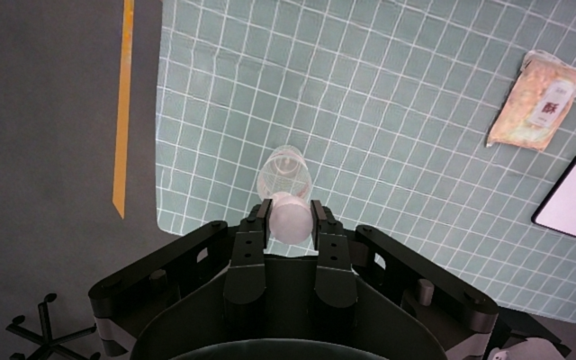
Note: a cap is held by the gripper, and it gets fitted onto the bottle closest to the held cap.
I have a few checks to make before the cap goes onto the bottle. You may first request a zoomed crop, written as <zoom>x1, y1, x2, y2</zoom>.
<zoom>230, 150, 330, 250</zoom>
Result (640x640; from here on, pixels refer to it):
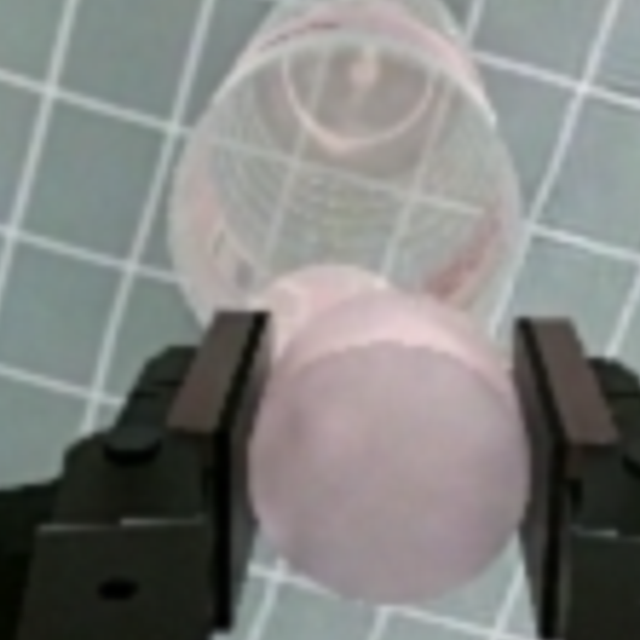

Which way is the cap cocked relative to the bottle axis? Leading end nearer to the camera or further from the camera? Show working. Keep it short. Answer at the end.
Leading end at (390, 410)
20 mm back along its center line: (388, 473)
If it were straight, that would be at (390, 491)
The difference has a component of 17.1 px nearer to the camera
At about 8.33 px/mm, that's 17.1 / 8.33 = 2.1 mm
Its back end leans asin(2.1 / 20) = 6° that way, so its leading end points further from the camera
=> Further

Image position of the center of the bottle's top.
(331, 354)

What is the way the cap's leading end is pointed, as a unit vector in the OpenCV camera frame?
[0.02, -0.17, 0.99]

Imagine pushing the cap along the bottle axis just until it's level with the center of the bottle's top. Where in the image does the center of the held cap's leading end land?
(389, 353)

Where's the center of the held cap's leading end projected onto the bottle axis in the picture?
(325, 411)
